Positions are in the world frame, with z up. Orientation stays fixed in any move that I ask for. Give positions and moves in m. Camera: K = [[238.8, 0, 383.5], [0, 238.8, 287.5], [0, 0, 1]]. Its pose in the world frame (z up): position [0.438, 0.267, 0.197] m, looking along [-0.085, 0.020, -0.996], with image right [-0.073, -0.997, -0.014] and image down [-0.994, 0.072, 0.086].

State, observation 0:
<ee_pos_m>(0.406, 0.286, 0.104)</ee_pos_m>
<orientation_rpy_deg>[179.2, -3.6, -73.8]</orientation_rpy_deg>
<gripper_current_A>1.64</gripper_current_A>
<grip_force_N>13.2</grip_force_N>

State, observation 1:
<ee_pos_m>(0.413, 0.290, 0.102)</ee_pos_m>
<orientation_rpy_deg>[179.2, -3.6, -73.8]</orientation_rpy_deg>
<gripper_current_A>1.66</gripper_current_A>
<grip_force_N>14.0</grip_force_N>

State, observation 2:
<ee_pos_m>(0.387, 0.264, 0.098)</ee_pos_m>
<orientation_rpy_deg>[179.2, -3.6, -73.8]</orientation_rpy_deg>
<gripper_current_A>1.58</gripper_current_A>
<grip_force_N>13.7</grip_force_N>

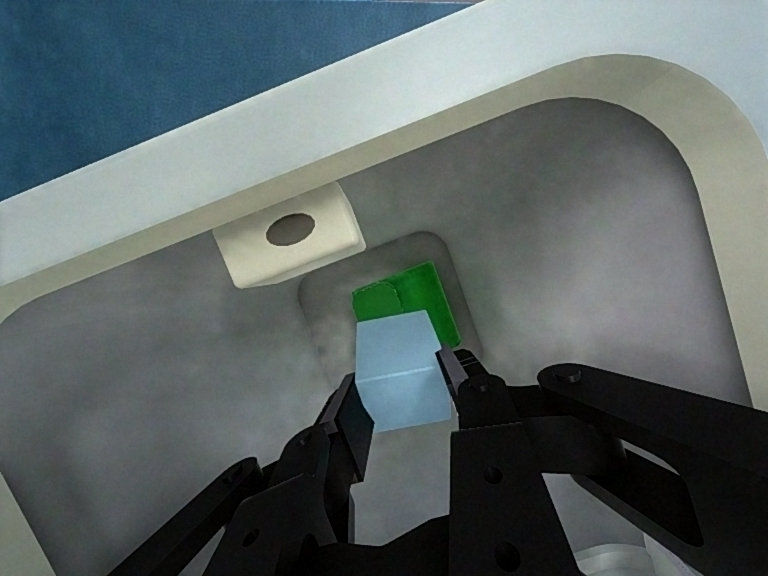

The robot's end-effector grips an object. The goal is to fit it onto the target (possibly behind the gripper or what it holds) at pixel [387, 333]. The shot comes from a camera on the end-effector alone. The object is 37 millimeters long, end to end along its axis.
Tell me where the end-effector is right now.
(0.387, 0.264, 0.098)
